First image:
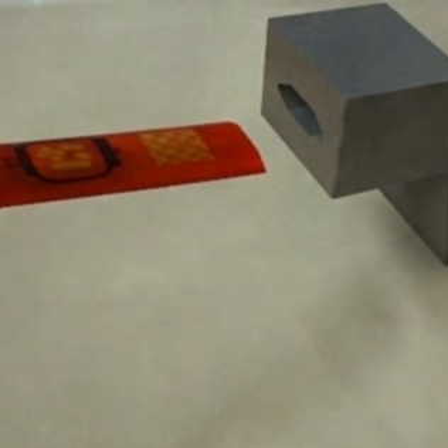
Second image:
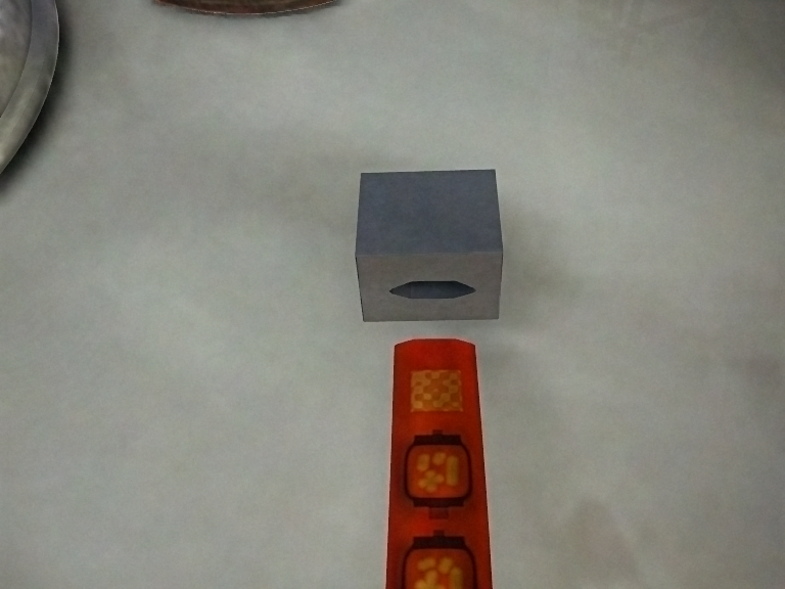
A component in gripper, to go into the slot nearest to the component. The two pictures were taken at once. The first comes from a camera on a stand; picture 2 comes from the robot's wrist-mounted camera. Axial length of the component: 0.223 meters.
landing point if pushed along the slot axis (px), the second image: [433, 306]
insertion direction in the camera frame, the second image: [0.02, -0.74, 0.67]
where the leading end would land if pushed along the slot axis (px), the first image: [298, 135]
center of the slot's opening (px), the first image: [300, 110]
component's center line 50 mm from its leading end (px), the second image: [437, 500]
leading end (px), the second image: [434, 343]

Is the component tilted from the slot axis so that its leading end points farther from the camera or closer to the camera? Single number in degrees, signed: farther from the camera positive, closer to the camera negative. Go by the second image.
5
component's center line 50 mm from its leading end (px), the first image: [34, 169]
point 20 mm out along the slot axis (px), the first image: [223, 124]
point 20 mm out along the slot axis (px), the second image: [433, 346]
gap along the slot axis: 13.6 mm
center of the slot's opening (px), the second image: [432, 290]

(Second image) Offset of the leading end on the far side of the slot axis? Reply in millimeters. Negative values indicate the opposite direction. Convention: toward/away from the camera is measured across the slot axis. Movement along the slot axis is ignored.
7.0

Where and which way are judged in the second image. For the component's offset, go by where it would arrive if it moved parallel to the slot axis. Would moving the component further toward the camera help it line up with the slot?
Yes
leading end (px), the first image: [247, 145]

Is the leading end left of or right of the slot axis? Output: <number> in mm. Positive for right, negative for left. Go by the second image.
0.2

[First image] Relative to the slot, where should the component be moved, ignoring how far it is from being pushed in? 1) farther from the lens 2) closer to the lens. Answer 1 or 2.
2

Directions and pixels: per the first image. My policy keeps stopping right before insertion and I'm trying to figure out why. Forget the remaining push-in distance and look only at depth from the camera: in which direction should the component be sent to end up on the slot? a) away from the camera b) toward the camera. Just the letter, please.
b
